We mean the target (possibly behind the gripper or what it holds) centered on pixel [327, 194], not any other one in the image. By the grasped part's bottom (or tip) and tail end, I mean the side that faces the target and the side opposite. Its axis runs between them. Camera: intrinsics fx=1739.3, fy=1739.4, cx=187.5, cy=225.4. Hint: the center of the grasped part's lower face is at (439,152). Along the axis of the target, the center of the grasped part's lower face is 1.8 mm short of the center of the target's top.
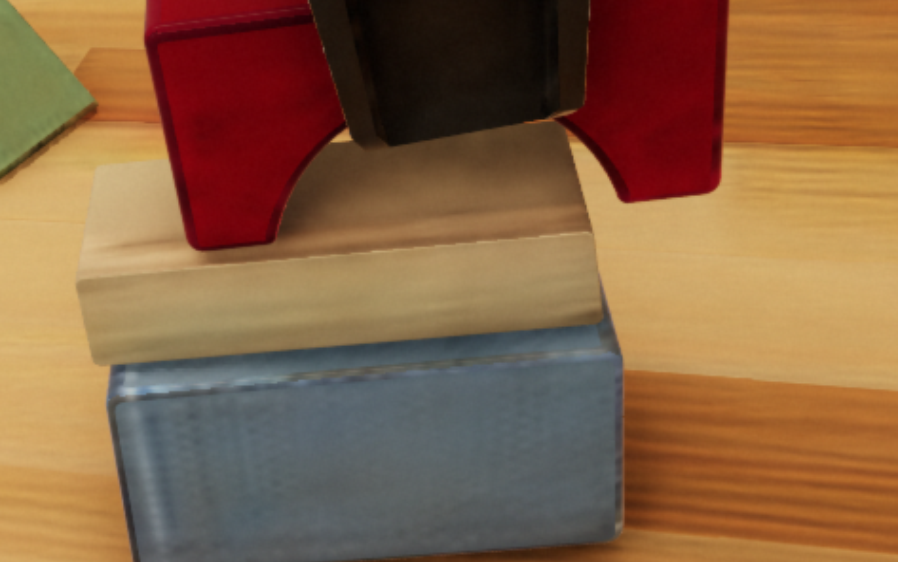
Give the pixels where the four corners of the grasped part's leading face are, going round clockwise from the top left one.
(192,113), (671,54), (722,198), (189,259)

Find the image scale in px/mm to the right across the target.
8.4

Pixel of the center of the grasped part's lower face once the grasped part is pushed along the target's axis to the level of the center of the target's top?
(440,165)

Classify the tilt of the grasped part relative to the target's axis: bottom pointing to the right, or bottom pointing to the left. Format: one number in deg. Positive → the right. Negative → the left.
1

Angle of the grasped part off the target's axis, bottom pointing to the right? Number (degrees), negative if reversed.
1

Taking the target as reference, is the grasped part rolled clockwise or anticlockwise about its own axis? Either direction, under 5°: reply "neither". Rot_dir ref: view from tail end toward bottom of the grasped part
neither

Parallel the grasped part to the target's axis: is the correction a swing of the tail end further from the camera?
Yes

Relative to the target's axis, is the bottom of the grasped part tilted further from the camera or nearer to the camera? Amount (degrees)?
Further, 6°

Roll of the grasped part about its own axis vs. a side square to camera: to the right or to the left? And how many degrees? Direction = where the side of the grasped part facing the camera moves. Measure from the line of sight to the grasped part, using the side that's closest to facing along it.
Right, 2°

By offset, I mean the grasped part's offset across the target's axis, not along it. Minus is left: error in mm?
13.7 mm

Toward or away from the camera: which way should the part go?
Toward the camera

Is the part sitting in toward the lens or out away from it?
out
